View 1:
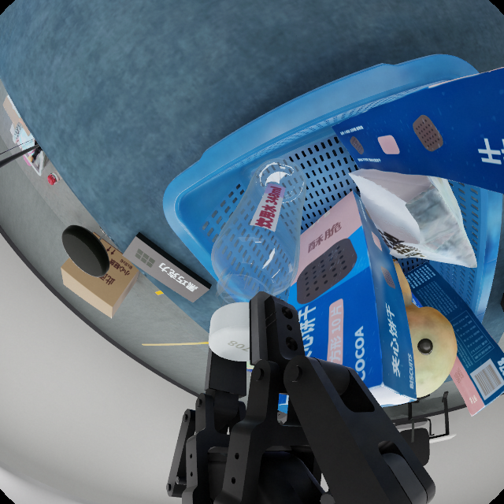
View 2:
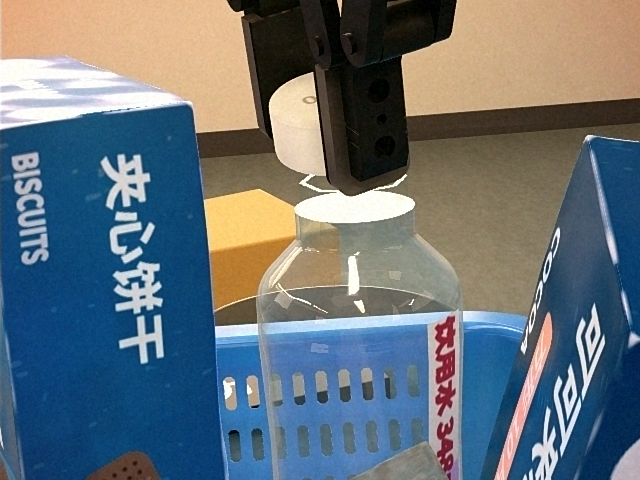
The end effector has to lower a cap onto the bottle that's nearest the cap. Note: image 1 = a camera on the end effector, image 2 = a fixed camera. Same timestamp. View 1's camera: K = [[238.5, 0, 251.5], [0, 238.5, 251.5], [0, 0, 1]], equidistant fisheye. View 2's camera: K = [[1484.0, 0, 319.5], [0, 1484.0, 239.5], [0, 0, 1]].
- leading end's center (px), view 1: [243, 321]
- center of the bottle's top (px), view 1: [240, 304]
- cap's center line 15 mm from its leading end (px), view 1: [243, 345]
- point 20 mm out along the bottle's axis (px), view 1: [230, 333]
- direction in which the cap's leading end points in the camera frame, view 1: [-0.02, -0.62, 0.79]
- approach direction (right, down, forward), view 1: [0.23, -0.65, 0.73]
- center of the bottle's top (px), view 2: [353, 179]
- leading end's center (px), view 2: [340, 146]
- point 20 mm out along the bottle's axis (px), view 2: [349, 109]
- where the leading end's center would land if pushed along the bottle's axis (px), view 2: [342, 182]
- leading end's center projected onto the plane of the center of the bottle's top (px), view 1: [248, 306]
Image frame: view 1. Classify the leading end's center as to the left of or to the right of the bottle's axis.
right
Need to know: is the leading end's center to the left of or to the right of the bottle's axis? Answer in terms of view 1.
right
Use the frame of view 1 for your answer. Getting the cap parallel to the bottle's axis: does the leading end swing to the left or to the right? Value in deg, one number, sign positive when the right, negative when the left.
+13
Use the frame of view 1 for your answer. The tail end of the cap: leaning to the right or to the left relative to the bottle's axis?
right
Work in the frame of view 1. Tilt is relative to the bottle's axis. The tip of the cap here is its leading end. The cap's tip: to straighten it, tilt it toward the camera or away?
Toward, by 6°.
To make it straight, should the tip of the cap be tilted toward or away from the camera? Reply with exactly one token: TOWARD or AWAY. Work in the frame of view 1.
TOWARD
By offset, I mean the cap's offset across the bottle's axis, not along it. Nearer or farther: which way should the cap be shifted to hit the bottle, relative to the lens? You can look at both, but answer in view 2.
Farther
